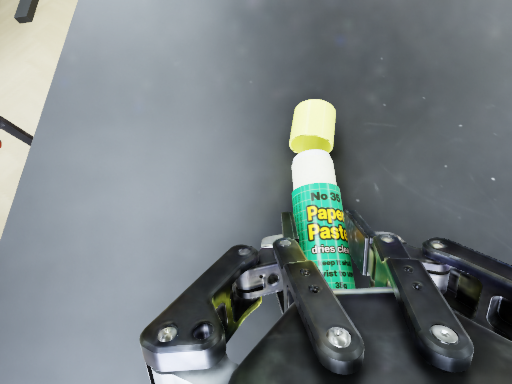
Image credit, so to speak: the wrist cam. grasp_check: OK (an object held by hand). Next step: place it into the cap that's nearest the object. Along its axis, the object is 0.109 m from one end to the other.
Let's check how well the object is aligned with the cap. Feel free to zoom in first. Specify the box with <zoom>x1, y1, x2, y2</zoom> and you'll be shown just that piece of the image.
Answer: <zoom>170, 100, 410, 340</zoom>
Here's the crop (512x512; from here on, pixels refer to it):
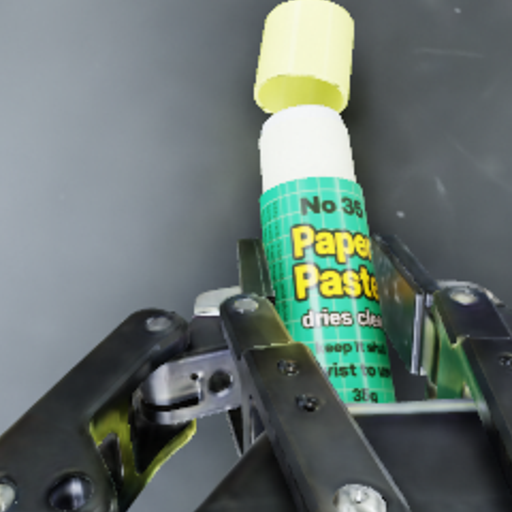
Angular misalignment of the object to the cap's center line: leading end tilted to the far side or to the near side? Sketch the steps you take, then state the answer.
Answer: If it were straight, the object would be seen about 62° from end-on
It's seen about 61° from end-on
Its back end leans 62 - 61 = 1° to the near side, so its leading end points to the far side
So: far side
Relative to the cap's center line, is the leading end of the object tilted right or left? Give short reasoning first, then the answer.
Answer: Leading end at (301, 125)
50 mm back along its center line: (320, 280)
If it were straight, that would be at (282, 280)
The difference has a component of 37.1 px right
At about 3.63 px/mm, that's 37.1 / 3.63 = 10.2 mm
Its back end leans asin(10.2 / 50) = 12° that way, so its leading end points left
So: left
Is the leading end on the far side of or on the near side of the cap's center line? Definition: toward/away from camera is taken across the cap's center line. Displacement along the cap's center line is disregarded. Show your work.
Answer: Leading end at (301, 125), cap at (300, 99)
Gap along the axis ≈ 12.0 mm
Pushed straight in, it lands at (305, 92)
Its miss has a component of 7.3 px to the near side
Scale that way ≈ 1.63 px/mm
Offset = 7.3 / 1.63 = 4.5 mm
So: near side
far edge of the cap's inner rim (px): (297, 119)
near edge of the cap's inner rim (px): (302, 75)
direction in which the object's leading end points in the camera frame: [-0.02, -0.92, 0.39]
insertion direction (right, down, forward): [0.18, -0.92, 0.34]
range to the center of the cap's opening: 19.5 cm
